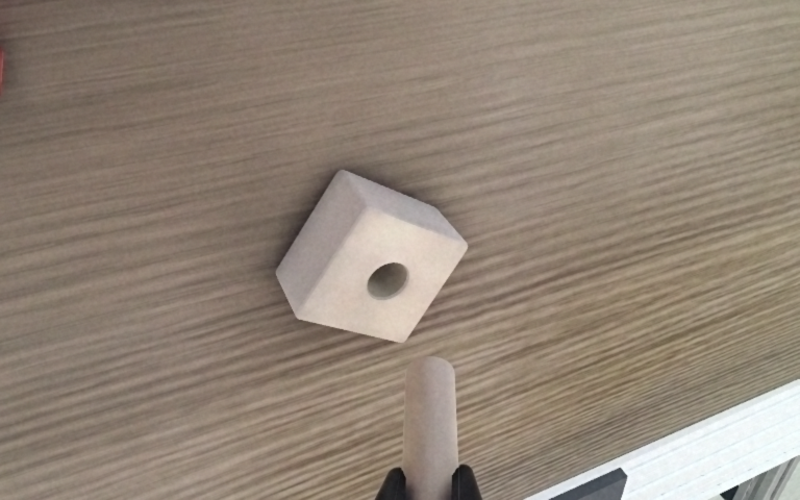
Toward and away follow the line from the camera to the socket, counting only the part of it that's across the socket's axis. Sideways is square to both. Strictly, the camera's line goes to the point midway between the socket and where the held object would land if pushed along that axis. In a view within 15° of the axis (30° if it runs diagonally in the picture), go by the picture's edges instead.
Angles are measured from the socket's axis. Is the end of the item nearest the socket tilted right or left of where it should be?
right
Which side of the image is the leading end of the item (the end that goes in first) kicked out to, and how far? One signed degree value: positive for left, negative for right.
-24°
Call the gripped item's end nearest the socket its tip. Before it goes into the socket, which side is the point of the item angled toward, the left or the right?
It's angled toward the right.
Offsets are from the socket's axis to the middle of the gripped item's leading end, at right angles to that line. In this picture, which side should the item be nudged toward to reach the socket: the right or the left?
It should be nudged toward the right.
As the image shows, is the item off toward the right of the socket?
No
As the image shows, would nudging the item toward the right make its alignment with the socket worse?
No
